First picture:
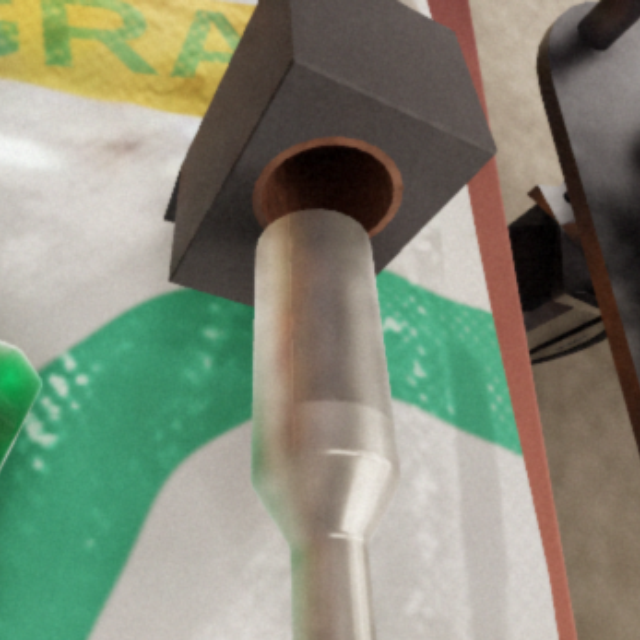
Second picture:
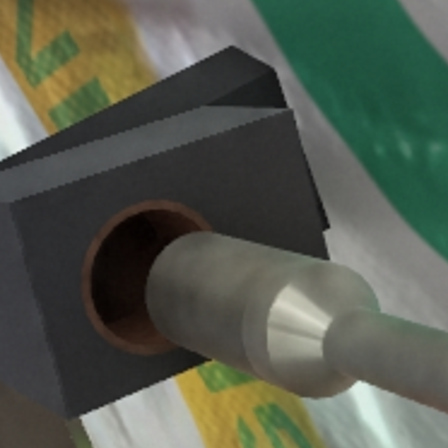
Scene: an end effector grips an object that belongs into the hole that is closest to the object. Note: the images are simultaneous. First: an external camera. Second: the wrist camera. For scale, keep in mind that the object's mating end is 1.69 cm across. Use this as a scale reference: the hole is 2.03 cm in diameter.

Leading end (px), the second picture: [198, 288]
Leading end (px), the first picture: [312, 250]
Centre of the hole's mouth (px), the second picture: [155, 277]
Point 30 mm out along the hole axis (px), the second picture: [247, 303]
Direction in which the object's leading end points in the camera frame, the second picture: [-0.51, -0.02, 0.86]
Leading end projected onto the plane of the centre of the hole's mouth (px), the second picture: [172, 281]

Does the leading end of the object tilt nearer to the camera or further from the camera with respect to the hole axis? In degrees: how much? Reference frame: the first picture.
1.5° further

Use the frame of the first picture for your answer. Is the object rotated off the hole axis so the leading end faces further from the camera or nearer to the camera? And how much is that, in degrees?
1.5° further
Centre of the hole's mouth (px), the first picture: [326, 200]
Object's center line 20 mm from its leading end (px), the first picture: [319, 362]
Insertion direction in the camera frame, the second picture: [-0.52, 0.01, 0.85]

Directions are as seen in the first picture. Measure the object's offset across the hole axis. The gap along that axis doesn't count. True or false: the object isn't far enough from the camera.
False
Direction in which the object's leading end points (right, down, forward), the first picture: [0.01, -0.80, 0.60]
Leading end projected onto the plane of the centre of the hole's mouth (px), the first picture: [309, 207]
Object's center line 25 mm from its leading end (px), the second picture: [279, 317]
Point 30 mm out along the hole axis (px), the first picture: [342, 365]

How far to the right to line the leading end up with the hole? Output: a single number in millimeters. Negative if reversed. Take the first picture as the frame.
2.7
